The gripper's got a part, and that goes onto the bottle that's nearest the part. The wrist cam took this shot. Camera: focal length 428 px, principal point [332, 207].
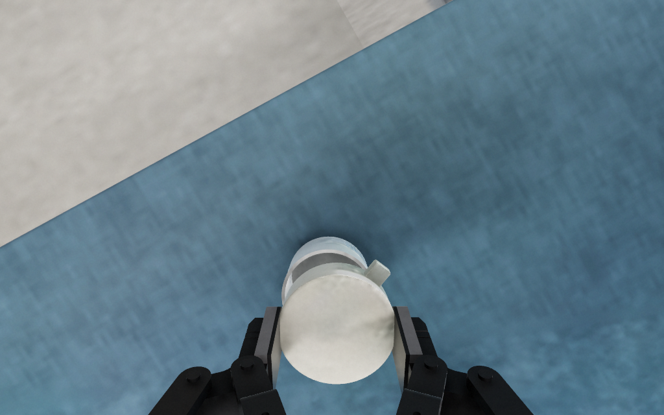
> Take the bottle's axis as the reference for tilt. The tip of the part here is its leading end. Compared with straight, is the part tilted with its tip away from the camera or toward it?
It's tilted with its tip toward the camera.
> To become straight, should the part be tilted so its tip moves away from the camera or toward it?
It should be tilted so its tip moves away from the camera.
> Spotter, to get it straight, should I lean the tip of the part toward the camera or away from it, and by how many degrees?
Away from the camera, 8°
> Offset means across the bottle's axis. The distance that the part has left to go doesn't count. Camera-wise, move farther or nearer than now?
Nearer
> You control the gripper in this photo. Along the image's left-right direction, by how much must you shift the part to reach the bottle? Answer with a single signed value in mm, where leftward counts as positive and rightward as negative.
+3.9 mm
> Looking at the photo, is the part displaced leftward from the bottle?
No
